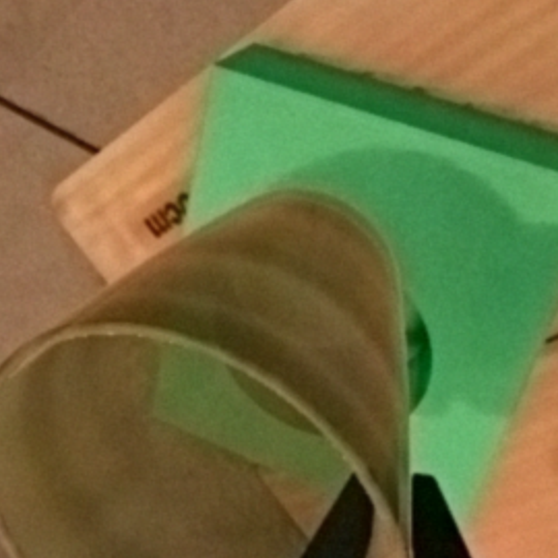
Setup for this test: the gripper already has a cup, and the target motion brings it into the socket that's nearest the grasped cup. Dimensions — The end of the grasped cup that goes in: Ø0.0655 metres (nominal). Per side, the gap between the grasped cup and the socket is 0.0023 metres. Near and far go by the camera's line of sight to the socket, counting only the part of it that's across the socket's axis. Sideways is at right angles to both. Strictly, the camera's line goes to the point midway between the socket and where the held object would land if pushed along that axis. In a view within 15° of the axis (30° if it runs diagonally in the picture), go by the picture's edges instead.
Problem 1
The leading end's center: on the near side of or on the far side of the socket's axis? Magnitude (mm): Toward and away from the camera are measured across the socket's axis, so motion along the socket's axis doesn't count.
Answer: near side, 25.8 mm
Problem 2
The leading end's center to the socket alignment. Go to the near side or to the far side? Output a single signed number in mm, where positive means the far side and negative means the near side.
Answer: 25.8
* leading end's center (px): (308, 269)
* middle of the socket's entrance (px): (317, 343)
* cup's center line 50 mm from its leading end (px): (242, 394)
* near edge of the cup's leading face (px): (341, 196)
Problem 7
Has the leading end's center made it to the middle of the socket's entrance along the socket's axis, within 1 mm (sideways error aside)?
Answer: no
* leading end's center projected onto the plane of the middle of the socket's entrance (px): (312, 261)
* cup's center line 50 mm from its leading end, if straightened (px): (241, 393)
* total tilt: 0.4 degrees
